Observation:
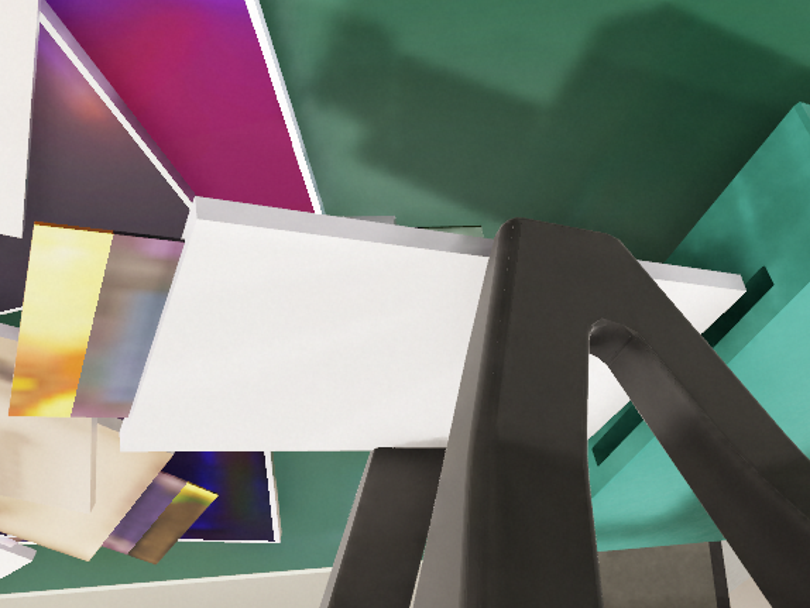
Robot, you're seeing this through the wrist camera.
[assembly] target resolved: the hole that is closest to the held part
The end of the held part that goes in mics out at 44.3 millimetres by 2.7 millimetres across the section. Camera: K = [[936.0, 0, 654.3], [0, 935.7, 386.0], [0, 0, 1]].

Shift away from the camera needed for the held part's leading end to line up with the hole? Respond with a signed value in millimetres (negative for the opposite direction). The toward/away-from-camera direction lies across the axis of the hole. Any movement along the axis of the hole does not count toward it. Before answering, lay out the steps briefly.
Leading end at (650, 371), hole at (672, 376)
Gap along the axis ≈ 1.5 mm
Pushed straight in, it lands at (659, 371)
Its miss has a component of 13.3 px away from the camera
Scale that way ≈ 4.41 px/mm
Offset = 13.3 / 4.41 = 3.0 mm
Final answer: -3.0
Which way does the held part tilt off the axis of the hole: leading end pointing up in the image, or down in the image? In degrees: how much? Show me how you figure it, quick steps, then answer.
Leading end at (650, 371)
50 mm back along its center line: (288, 350)
If it were straight, that would be at (289, 349)
The difference has a component of 0.2 px down in the image
At about 9.13 px/mm, that's 0.2 / 9.13 = 0.0 mm
Its tail end leans asin(0.0 / 50) = 0° that way
Final answer: 0°
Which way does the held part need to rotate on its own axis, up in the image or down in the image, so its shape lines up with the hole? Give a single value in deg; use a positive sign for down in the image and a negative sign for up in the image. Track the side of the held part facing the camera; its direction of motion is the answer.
-4
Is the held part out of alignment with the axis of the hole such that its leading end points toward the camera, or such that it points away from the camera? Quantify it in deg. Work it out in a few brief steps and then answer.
Leading end at (650, 371)
50 mm back along its center line: (288, 350)
If it were straight, that would be at (289, 349)
The difference has a component of 1.5 px away from the camera
At about 2.81 px/mm, that's 1.5 / 2.81 = 0.5 mm
Its tail end leans asin(0.5 / 50) = 1° that way, so its leading end points toward the camera
Final answer: Toward, 1°
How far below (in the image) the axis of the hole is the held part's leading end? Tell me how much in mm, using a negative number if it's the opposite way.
-0.5
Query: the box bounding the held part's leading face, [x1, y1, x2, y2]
[575, 276, 745, 447]
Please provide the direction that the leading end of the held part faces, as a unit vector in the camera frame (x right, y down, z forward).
[0.79, 0.04, 0.61]
